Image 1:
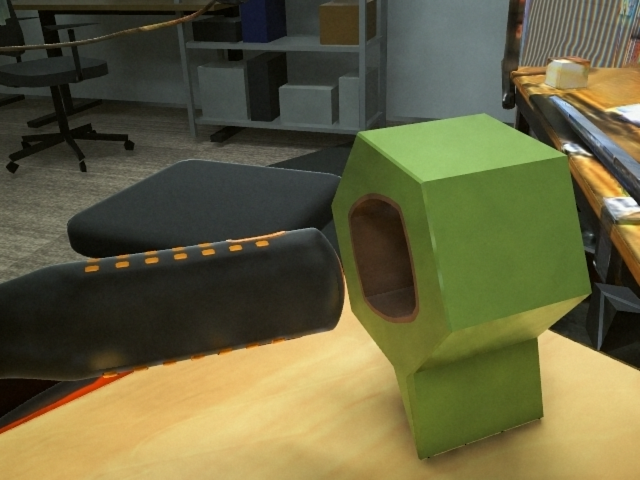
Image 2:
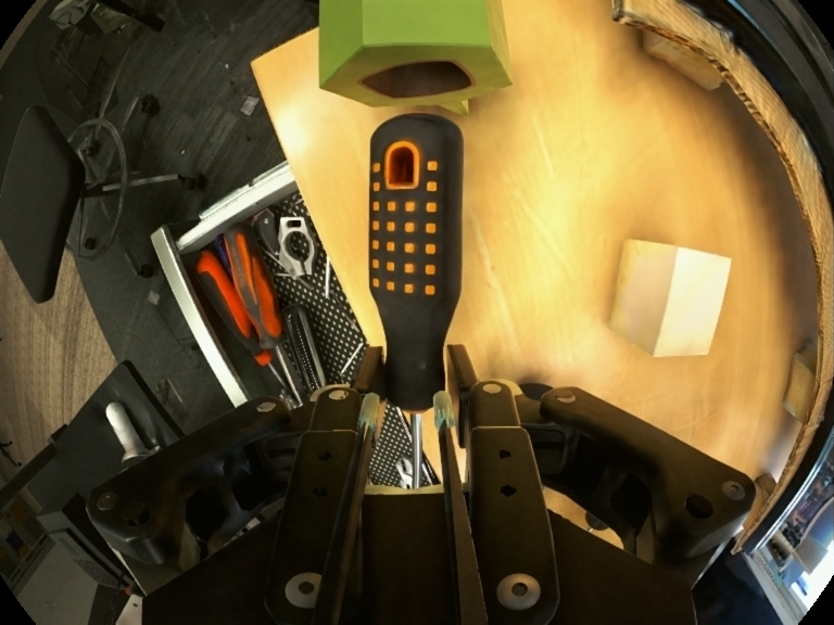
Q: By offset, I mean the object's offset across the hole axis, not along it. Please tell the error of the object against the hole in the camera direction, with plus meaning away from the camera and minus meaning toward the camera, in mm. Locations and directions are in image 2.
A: +3 mm
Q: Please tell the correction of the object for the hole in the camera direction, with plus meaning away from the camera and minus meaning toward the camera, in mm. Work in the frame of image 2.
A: -3 mm
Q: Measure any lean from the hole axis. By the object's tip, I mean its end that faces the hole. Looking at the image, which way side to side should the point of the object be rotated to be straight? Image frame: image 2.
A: Left
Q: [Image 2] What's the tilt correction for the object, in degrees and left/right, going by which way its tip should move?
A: 4° left
